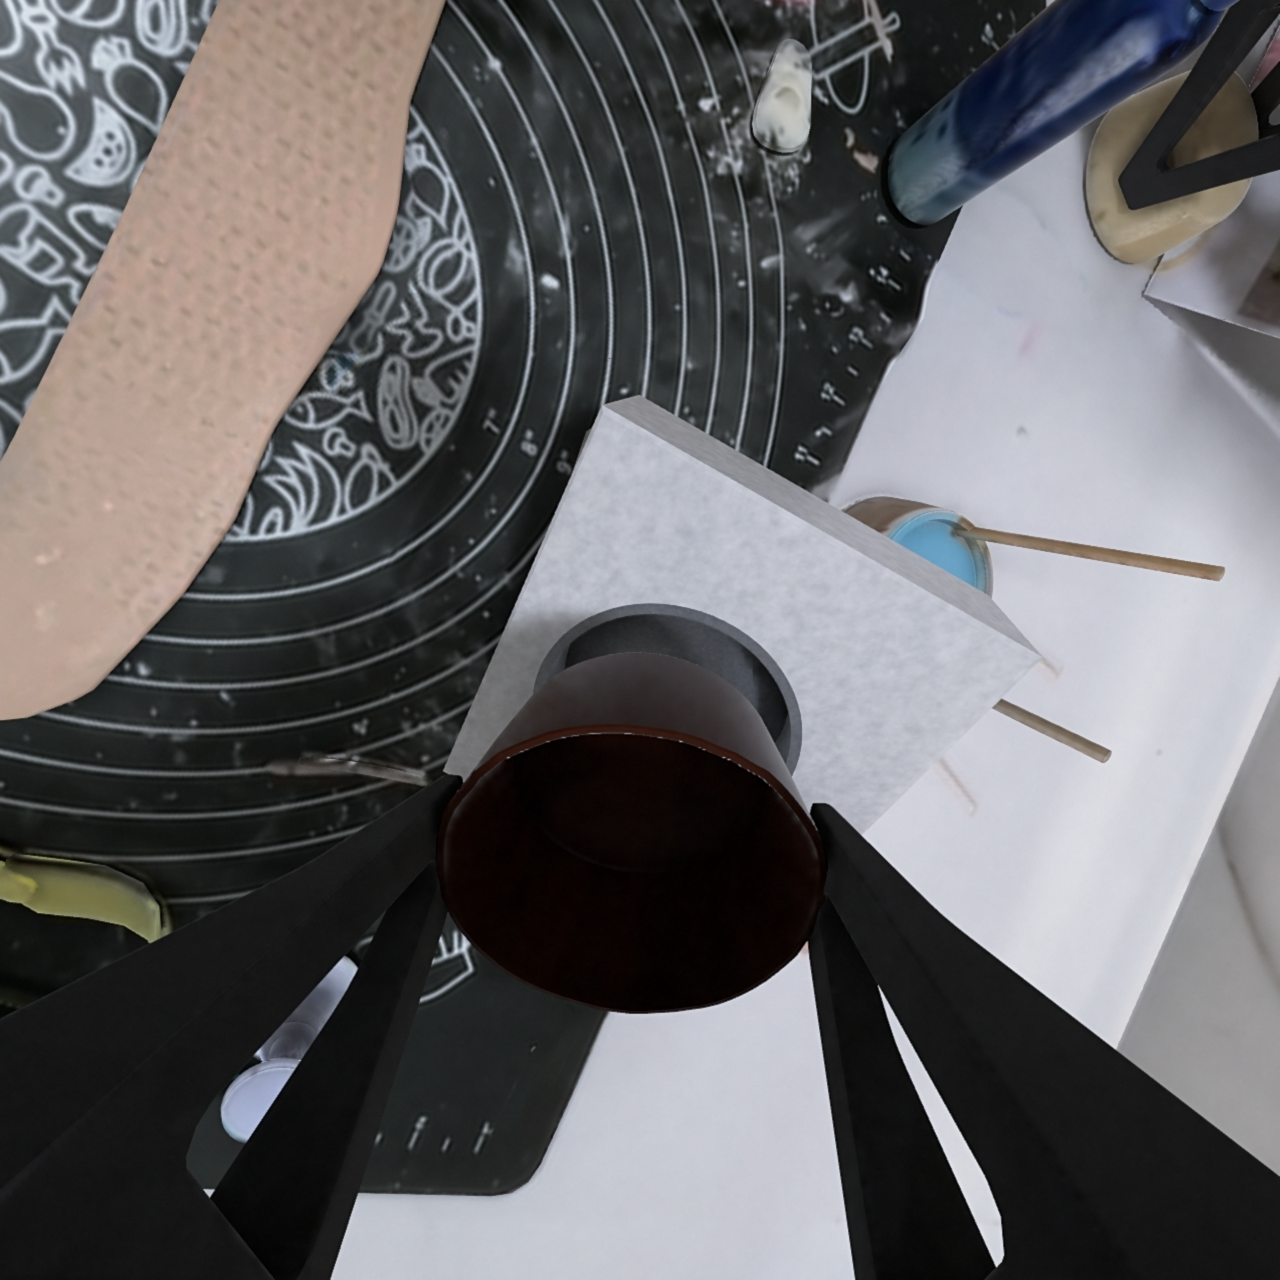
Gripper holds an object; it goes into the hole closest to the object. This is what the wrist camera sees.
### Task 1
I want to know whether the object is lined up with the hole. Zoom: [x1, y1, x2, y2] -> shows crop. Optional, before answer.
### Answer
[370, 380, 960, 970]
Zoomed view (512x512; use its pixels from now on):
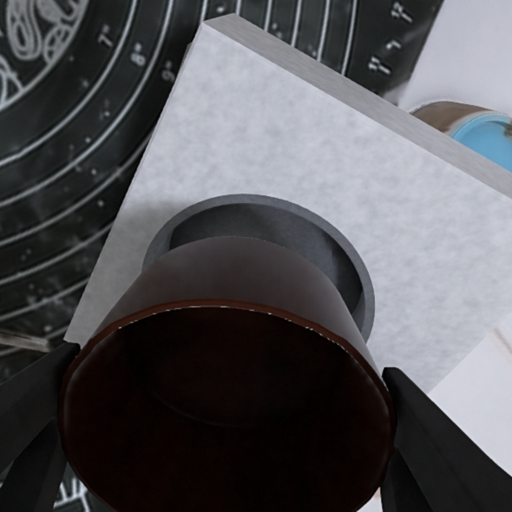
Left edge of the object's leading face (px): (122, 308)
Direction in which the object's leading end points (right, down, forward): [0.07, -0.43, 0.90]
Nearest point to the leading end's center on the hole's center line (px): (238, 349)
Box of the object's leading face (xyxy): [121, 234, 350, 420]
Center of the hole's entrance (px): (252, 303)
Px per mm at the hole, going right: 3.6
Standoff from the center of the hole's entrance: 20 mm
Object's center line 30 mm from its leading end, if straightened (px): (202, 432)

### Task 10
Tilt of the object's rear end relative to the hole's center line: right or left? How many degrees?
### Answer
Right, 8°

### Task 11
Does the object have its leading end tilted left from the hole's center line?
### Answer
Yes
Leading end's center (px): (234, 336)
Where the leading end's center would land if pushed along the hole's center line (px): (249, 291)

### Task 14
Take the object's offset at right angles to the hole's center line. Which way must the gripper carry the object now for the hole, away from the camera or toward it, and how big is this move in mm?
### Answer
Away from the camera, 4 mm.

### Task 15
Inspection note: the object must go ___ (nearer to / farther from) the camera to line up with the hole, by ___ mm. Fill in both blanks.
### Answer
Farther from, 4 mm
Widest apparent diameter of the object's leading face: 229 px
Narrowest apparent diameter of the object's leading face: 186 px

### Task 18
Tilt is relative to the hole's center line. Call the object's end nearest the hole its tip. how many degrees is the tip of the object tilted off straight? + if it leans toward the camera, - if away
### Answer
-2°
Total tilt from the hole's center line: 8°
